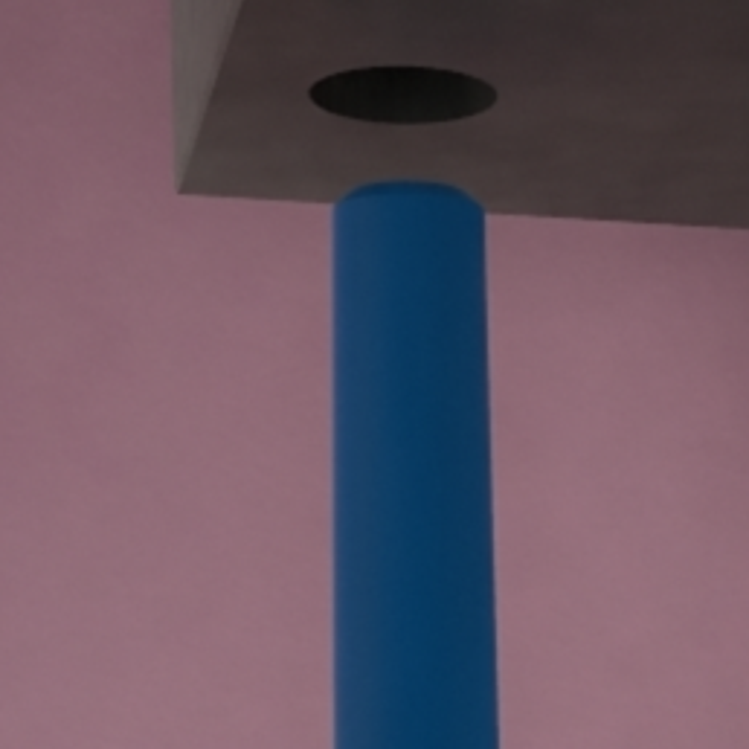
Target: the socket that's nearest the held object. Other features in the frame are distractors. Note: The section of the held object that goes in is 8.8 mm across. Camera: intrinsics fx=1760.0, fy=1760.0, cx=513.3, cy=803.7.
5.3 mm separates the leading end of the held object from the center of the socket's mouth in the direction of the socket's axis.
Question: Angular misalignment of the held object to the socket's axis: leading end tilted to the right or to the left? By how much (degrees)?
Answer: 0.3 degrees left

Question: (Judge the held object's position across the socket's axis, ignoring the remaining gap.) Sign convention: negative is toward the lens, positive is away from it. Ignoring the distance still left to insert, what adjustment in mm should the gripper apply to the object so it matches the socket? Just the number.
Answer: 1.5

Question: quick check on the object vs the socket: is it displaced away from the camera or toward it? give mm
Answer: toward the camera, 1.5 mm
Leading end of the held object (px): (407, 195)
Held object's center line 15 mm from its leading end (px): (412, 494)
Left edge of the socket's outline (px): (308, 95)
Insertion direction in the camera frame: [0.00, -1.00, -0.09]
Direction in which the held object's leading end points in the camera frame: [-0.01, -0.99, -0.11]
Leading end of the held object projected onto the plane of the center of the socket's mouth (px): (406, 87)
